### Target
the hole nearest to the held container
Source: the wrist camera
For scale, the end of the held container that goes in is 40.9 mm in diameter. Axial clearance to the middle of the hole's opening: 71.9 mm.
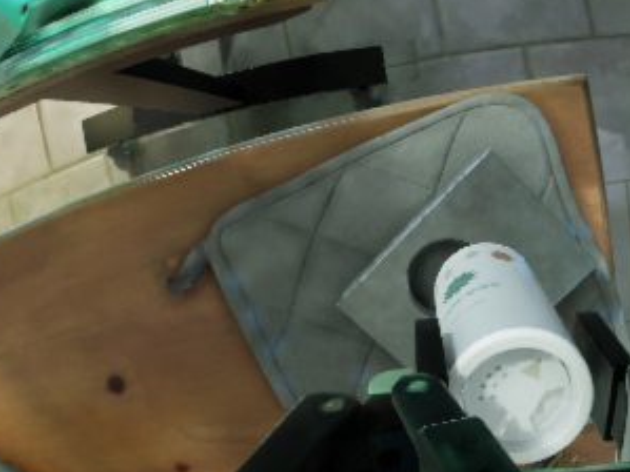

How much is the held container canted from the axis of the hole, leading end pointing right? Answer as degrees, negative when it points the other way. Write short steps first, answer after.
Leading end at [485, 291]
50 mm back along its center line: [501, 343]
If it were straight, that would be at [499, 330]
The difference has a component of 2.7 px right
At about 3.05 px/mm, that's 2.7 / 3.05 = 0.9 mm
Its back end leans asin(0.9 / 50) = 1° that way, so its leading end points left
=> -1

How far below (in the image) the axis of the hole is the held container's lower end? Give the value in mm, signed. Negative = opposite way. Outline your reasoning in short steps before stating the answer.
Leading end at [485, 291], hole at [449, 281]
Gap along the axis ≈ 71.9 mm
Pushed straight in, it lands at [472, 257]
Its miss has a component of 23.7 px up in the image
Scale that way ≈ 1.86 px/mm
Offset = 23.7 / 1.86 = 12.7 mm
=> -12.7

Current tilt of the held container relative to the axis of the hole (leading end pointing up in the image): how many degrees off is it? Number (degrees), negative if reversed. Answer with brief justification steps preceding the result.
Leading end at [485, 291]
50 mm back along its center line: [501, 343]
If it were straight, that would be at [499, 330]
The difference has a component of 13.2 px down in the image
At about 2.93 px/mm, that's 13.2 / 2.93 = 4.5 mm
Its back end leans asin(4.5 / 50) = 5° that way, so its leading end points up in the image
=> +5

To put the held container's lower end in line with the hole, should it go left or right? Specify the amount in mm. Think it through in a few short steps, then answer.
Leading end at [485, 291], hole at [449, 281]
Gap along the axis ≈ 71.9 mm
Pushed straight in, it lands at [472, 257]
Its miss has a component of 22.9 px right
Scale that way ≈ 1.91 px/mm
Offset = 22.9 / 1.91 = 12.0 mm
=> 12.0 mm left

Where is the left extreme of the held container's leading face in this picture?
[434, 291]
